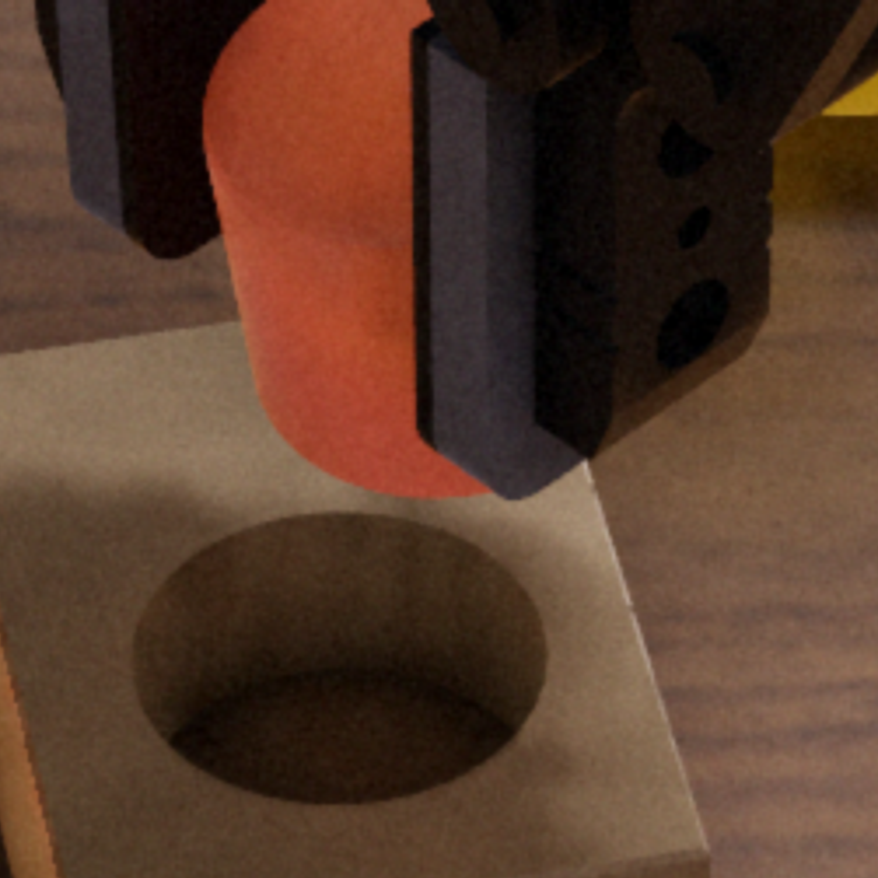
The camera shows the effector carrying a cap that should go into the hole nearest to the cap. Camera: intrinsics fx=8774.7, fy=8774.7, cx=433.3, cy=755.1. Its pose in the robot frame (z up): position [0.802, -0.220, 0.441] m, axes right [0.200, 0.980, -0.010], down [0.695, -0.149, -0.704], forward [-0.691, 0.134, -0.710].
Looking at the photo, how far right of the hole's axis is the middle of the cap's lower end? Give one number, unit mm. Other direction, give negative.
8

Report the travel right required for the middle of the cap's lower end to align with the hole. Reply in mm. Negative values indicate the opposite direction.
-8

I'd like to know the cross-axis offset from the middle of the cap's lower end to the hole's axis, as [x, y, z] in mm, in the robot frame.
[4.2, -9.1, 0.0]

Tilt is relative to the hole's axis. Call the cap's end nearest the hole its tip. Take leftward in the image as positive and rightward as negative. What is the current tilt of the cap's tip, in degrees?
-7°

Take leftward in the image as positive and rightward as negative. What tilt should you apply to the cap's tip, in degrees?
7°

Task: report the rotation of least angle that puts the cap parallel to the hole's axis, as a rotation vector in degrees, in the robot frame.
[-8, -5, 0]

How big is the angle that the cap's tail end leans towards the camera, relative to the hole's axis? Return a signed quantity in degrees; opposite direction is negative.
7

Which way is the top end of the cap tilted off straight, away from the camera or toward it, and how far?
Toward the camera, 7 degrees

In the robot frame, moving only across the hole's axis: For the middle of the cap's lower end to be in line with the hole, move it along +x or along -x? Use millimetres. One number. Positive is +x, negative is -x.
4

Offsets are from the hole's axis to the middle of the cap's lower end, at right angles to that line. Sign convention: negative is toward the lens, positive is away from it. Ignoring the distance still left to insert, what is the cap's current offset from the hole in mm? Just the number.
6

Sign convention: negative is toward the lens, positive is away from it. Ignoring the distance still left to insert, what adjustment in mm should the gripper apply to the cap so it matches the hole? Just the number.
-6

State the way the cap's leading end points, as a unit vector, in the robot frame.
[-0.09, 0.14, -0.99]

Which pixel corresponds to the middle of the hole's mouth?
(339, 656)

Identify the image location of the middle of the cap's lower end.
(456, 340)

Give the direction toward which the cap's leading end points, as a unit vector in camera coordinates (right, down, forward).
[0.13, 0.61, 0.78]

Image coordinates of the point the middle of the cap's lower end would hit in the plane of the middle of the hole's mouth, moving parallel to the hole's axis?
(458, 593)
